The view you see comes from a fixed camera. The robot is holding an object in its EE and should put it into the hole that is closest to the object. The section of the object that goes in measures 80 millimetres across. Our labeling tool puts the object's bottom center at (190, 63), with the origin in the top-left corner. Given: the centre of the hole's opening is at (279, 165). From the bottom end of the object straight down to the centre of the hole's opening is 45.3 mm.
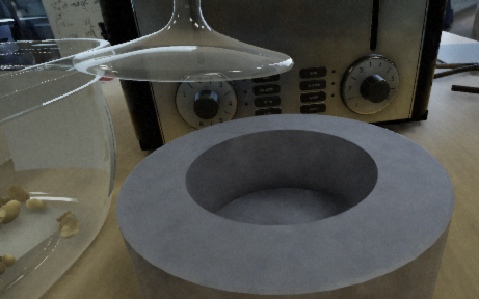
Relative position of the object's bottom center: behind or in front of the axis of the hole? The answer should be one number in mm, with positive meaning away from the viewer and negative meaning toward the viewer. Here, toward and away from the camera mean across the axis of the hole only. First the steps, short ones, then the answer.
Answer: Bottom at (190, 63), hole at (279, 165)
Gap along the axis ≈ 45.3 mm
Pushed straight in, it lands at (207, 165)
Its miss has a component of 7.9 px away from the viewer
Scale that way ≈ 1.06 px/mm
Offset = 7.9 / 1.06 = 7.5 mm
So: 7.5
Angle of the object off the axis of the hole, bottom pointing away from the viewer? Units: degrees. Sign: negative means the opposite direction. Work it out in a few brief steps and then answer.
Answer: If it were straight, the object would be seen about 80° from end-on
It's seen about 83° from end-on
Its upper end leans 83 - 80 = 3° away from the viewer, so its bottom points toward the viewer
So: -3
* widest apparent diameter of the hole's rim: 192 px
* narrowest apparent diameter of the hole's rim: 95 px
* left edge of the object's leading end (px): (81, 61)
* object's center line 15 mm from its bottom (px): (188, 21)
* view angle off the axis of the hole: 61°
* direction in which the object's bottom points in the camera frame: [-0.03, 0.92, 0.39]
